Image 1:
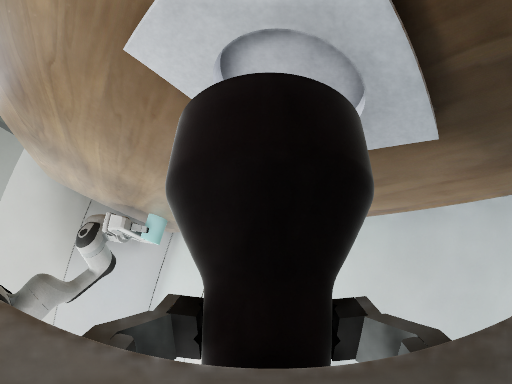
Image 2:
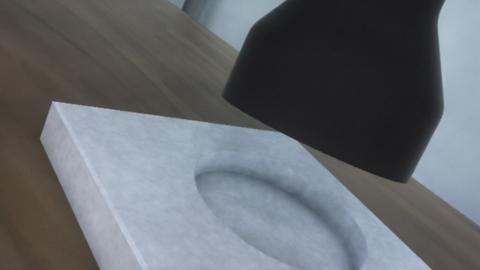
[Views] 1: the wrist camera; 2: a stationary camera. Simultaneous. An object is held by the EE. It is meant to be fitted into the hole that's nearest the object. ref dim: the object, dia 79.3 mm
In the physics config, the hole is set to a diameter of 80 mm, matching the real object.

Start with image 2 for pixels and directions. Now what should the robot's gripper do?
Tilt the object's rear end 3.9° right and 12.9° toward the camera, pivoting on its leading end. Move the object 3.3 mm right and 1.6 mm away from the camera. Then slide it straight in.
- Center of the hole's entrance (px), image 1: [286, 95]
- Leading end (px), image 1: [269, 143]
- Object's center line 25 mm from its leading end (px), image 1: [269, 196]
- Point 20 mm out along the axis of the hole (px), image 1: [278, 124]
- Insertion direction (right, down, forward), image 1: [0.26, -0.90, 0.35]
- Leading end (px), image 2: [312, 136]
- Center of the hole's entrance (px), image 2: [282, 205]
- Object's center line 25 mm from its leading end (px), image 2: [340, 78]
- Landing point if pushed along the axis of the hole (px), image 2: [274, 203]
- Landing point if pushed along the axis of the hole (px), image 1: [285, 90]

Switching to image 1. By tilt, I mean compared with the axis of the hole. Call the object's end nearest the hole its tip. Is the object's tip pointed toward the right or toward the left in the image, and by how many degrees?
Toward the left, 13.1°

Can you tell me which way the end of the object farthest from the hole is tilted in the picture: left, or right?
Right
